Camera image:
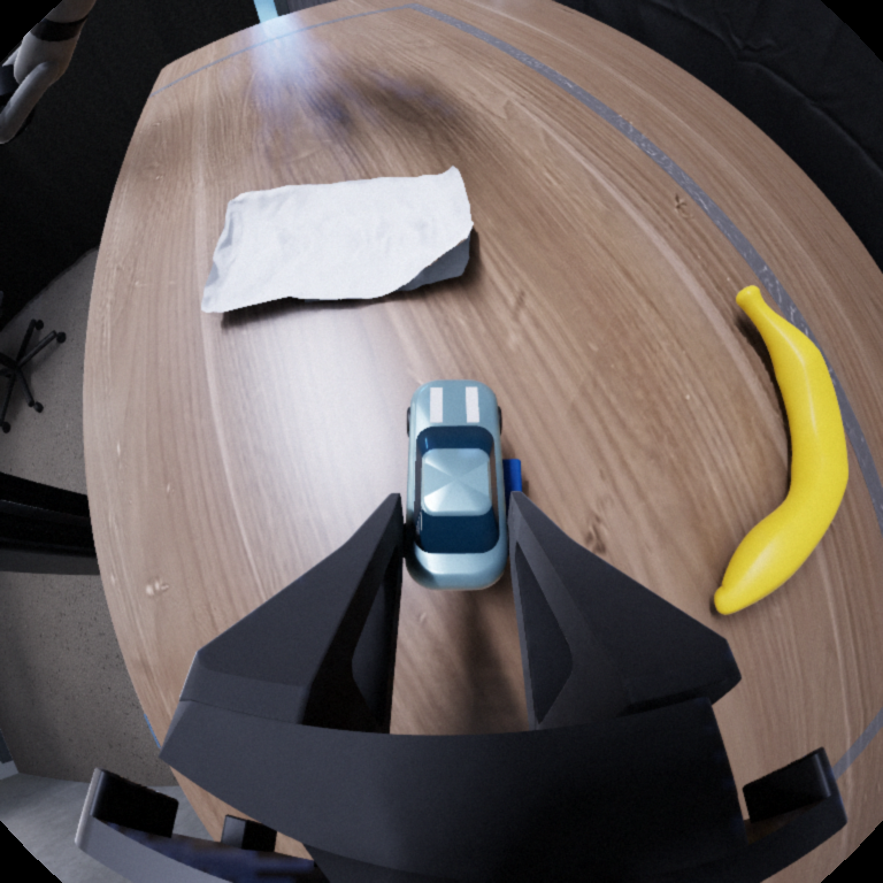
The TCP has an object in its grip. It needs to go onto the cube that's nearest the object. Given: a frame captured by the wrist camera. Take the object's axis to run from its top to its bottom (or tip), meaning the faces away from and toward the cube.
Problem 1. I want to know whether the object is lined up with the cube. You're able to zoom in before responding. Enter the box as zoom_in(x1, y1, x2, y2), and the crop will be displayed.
zoom_in(320, 380, 570, 630)
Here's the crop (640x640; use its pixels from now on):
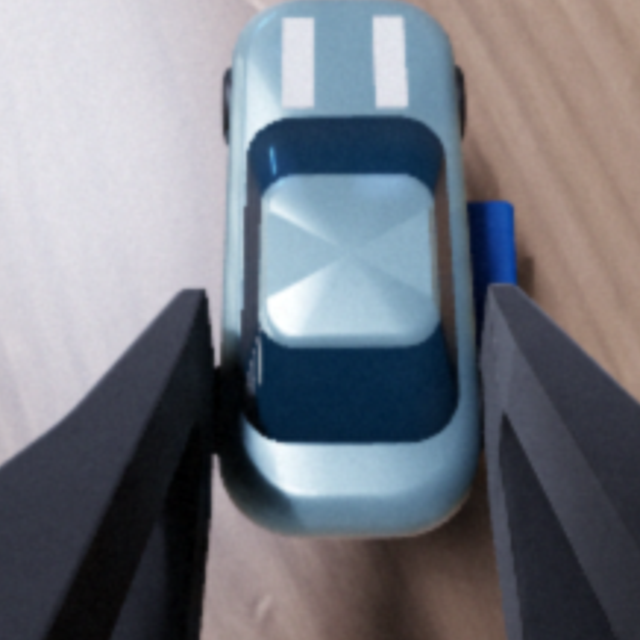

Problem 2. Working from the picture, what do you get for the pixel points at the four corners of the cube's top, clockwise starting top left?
[340, 201], [515, 196], [524, 373], [344, 379]

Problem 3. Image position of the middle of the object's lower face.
[345, 265]

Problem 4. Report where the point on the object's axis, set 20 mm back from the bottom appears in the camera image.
[347, 199]

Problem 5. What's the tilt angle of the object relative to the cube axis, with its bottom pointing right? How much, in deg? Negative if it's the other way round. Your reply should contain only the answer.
-1

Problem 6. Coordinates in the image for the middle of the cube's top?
[432, 287]

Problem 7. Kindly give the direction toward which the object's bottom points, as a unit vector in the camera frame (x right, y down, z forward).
[0.02, 0.47, 0.88]

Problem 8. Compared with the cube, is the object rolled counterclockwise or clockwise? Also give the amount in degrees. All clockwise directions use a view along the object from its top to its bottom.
Clockwise, 1 deg

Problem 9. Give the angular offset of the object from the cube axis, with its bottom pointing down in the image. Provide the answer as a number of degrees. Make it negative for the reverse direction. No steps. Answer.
13

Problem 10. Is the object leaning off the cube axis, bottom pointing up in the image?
No

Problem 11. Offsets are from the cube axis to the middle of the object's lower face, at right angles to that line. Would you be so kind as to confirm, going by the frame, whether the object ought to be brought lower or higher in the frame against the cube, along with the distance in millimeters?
Lower, 1 mm

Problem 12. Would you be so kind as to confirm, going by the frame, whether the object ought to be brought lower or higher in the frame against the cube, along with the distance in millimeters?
Lower, 1 mm

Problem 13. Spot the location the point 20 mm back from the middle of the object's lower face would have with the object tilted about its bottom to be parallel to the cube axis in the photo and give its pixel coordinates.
[346, 237]

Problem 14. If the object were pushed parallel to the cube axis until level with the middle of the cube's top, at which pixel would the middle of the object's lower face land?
[344, 279]
